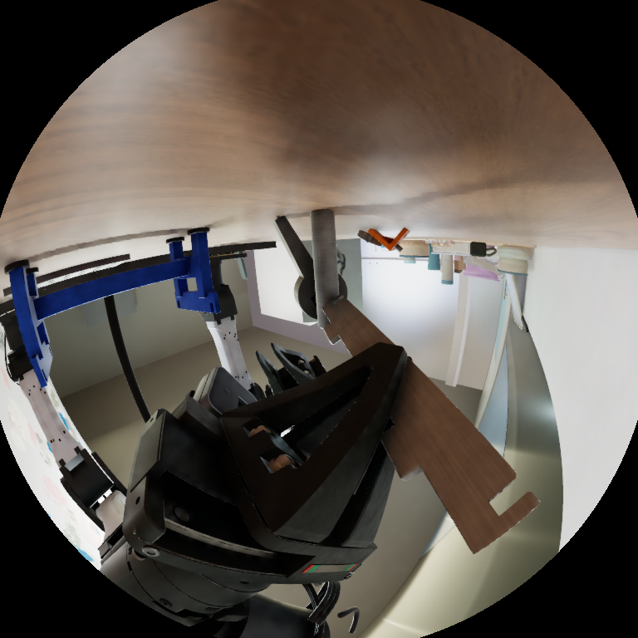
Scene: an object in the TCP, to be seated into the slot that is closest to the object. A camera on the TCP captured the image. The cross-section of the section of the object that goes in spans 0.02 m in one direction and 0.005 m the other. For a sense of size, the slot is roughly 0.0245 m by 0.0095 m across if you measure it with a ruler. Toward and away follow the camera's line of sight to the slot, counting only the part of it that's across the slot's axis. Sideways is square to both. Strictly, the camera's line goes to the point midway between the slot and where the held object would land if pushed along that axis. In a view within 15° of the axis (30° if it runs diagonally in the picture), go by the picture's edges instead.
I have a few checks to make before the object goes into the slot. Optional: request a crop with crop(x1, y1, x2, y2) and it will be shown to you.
crop(270, 260, 370, 360)
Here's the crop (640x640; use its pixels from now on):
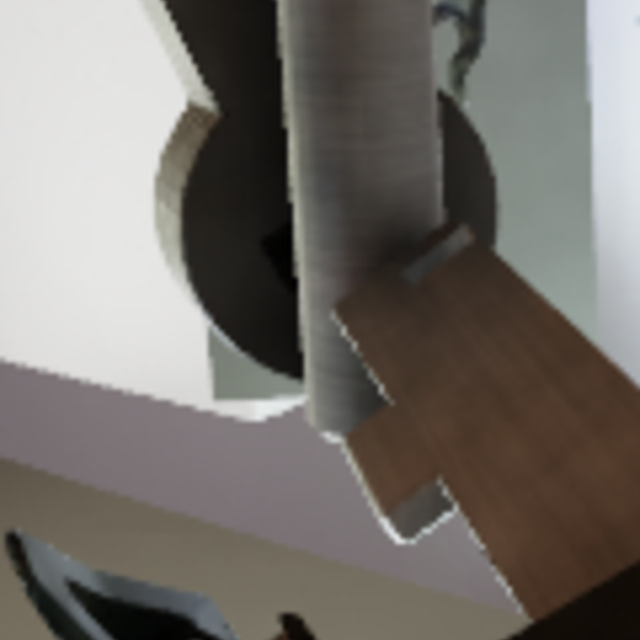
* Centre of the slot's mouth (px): [345, 224]
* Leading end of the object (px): [402, 275]
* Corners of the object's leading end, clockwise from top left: [328, 307], [454, 213], [474, 243], [350, 336]
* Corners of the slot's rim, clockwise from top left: [258, 241], [400, 153], [429, 207], [289, 295]
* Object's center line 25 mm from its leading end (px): [455, 339]
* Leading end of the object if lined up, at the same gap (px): [408, 262]
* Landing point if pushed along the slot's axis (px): [339, 235]
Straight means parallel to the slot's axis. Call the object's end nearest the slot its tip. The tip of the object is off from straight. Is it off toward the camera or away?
away
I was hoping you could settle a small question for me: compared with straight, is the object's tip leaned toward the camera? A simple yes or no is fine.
No
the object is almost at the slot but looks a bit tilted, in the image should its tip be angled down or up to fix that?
its tip should be angled down.
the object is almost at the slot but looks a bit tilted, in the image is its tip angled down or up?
its tip is angled up.
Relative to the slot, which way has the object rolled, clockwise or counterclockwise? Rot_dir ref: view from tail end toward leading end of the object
Counterclockwise
